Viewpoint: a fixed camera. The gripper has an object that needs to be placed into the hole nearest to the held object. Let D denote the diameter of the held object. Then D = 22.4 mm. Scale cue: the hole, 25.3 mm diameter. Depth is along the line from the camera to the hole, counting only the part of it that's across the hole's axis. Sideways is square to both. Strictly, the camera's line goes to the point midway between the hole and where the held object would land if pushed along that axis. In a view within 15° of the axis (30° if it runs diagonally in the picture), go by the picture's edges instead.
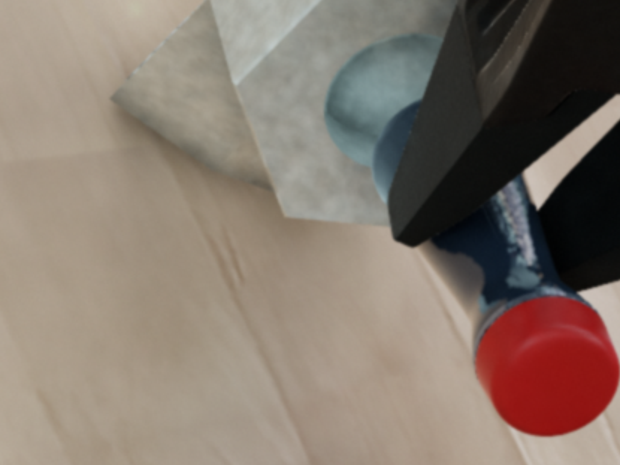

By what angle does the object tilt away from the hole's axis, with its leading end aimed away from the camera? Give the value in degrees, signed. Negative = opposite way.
+4
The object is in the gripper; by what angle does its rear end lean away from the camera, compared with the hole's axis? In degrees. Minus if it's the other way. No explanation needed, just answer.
-4
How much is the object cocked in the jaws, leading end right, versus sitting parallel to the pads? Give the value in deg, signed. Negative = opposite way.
+1
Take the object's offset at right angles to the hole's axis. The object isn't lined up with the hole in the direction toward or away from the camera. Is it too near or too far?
Too far
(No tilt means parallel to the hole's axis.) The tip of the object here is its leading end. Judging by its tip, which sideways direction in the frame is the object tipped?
Left
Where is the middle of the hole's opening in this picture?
[404, 103]
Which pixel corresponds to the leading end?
[440, 154]
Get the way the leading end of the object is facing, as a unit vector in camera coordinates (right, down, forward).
[-0.14, -0.46, 0.88]
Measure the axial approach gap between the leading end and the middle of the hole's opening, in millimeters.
5.8 mm
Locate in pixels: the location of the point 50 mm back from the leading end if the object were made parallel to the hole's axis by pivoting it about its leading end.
[517, 357]
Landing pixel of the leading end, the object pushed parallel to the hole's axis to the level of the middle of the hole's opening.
[432, 133]
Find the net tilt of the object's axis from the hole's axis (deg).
5°
